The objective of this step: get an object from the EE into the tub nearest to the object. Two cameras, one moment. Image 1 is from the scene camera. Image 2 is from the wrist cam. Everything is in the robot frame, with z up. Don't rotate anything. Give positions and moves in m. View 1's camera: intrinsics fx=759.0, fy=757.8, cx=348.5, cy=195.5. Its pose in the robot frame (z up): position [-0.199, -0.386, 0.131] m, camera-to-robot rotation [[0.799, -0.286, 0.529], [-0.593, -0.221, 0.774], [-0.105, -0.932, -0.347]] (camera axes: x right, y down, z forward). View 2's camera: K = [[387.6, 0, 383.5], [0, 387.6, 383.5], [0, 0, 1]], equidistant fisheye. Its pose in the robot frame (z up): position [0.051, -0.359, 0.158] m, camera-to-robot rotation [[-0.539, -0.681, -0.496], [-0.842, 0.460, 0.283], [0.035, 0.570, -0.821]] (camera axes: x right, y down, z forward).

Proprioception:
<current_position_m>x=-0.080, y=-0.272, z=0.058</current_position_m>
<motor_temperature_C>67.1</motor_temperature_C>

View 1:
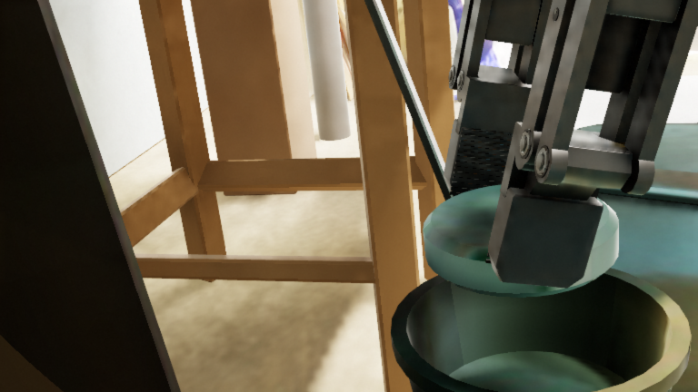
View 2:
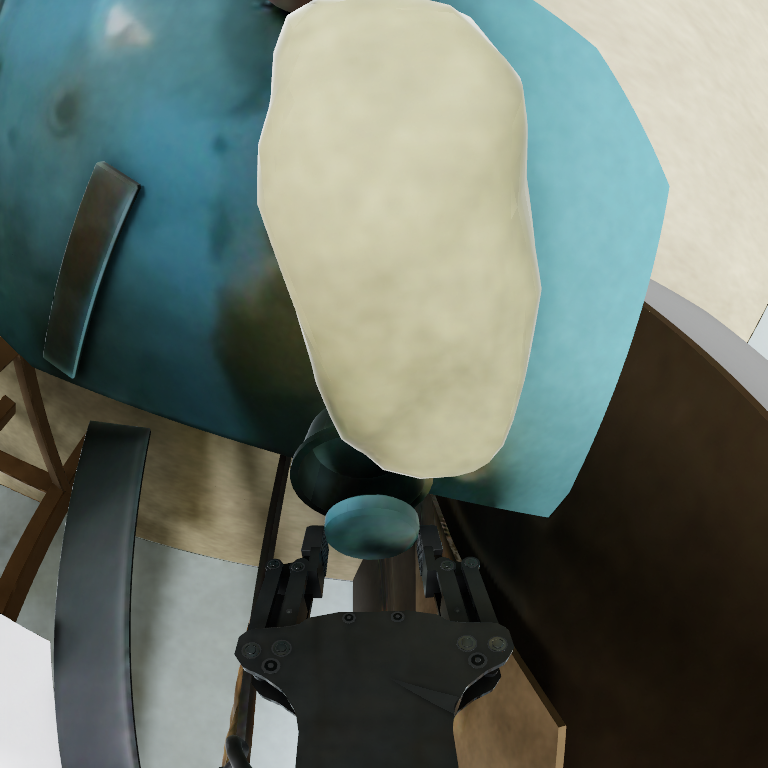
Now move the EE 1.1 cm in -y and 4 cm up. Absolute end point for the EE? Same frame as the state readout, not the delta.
x=-0.080, y=-0.283, z=0.098
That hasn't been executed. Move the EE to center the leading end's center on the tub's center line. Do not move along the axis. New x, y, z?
x=-0.074, y=-0.270, z=0.058
